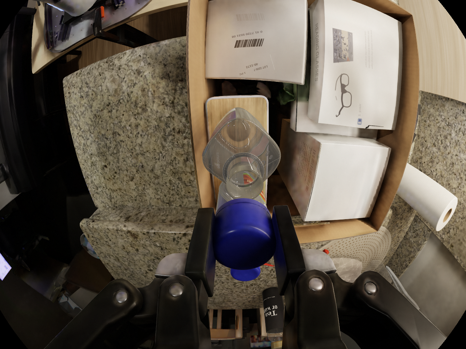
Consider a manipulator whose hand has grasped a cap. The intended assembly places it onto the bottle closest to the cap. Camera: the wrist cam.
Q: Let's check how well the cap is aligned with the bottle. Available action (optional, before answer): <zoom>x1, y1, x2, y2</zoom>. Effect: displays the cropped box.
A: <zoom>170, 150, 300, 280</zoom>
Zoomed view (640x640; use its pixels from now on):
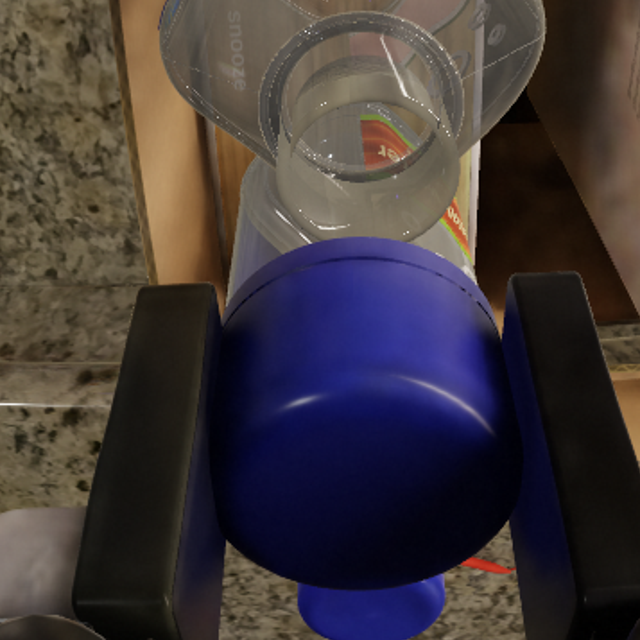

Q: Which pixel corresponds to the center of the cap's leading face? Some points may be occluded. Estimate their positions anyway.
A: [357, 355]

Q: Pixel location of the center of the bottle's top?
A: [368, 174]

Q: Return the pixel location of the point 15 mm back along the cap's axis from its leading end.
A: [361, 452]

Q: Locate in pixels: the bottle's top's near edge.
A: [361, 89]

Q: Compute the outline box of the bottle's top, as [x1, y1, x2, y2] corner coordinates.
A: [277, 90, 460, 250]

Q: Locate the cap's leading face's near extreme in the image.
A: [346, 235]

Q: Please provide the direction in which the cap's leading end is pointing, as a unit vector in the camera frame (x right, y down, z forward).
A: [0.02, -0.41, 0.91]

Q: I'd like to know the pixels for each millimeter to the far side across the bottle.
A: 6.4

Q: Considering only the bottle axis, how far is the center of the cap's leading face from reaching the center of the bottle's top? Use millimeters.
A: 33 mm

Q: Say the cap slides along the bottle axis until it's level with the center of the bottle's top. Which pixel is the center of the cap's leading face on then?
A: [347, 199]

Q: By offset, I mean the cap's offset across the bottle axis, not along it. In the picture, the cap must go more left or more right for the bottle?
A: More right

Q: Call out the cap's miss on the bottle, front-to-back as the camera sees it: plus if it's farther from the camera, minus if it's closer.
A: +4 mm

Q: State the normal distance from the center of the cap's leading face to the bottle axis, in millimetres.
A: 5 mm
